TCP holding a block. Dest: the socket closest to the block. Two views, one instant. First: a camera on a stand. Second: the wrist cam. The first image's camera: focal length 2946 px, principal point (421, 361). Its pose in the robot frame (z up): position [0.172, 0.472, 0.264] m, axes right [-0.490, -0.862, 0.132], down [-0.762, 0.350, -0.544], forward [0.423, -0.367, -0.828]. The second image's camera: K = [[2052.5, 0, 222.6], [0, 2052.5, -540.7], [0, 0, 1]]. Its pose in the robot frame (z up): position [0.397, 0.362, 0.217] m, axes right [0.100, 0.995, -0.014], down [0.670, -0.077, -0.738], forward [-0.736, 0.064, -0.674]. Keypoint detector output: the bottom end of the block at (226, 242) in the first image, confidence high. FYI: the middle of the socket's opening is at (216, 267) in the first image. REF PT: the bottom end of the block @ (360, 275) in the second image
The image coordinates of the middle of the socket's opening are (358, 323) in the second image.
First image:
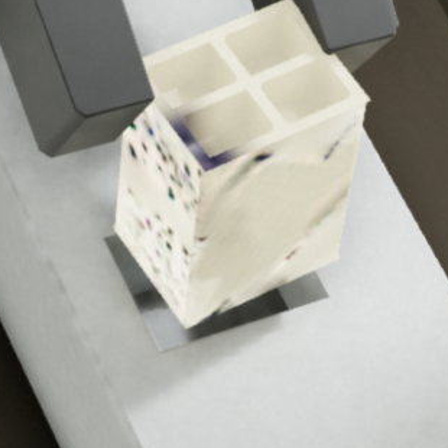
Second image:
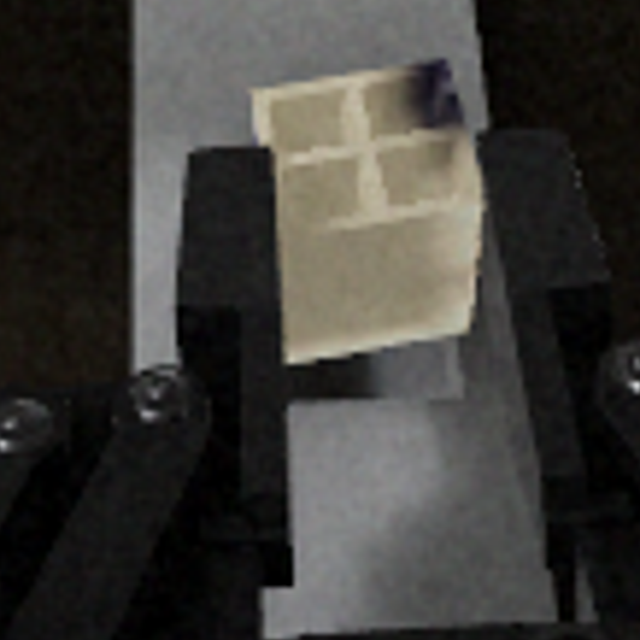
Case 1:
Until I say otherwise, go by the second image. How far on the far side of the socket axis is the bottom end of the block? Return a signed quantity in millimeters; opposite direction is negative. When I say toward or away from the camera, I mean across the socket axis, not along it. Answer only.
1.6
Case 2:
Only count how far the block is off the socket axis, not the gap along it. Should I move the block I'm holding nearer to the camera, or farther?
I should move it nearer.
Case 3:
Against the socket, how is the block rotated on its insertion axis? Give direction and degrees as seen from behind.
Anticlockwise 8.1°
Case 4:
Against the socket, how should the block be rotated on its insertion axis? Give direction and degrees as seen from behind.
Clockwise 8.1°
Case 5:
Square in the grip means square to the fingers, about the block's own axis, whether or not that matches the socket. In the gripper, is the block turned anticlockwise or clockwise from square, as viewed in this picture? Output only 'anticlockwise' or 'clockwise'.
anticlockwise
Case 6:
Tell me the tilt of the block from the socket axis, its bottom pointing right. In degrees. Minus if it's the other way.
0.6
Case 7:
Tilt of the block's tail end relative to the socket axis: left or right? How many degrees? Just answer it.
0.6° left
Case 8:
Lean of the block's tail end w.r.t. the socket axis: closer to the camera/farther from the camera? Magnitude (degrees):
1.0° closer
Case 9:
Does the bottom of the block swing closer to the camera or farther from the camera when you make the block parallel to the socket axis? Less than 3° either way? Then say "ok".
ok
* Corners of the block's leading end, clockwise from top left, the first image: (111, 226), (265, 159), (340, 258), (185, 329)
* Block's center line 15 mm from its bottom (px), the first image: (239, 145)
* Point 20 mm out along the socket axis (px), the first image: (232, 144)
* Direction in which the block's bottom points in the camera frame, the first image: [-0.14, 0.56, 0.82]
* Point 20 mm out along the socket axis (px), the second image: (365, 219)
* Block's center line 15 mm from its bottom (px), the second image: (364, 197)
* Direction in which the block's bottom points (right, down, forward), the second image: [0.03, 0.73, 0.69]
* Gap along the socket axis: 6.4 mm
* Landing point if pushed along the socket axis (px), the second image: (358, 307)
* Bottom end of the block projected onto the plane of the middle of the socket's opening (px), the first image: (221, 280)
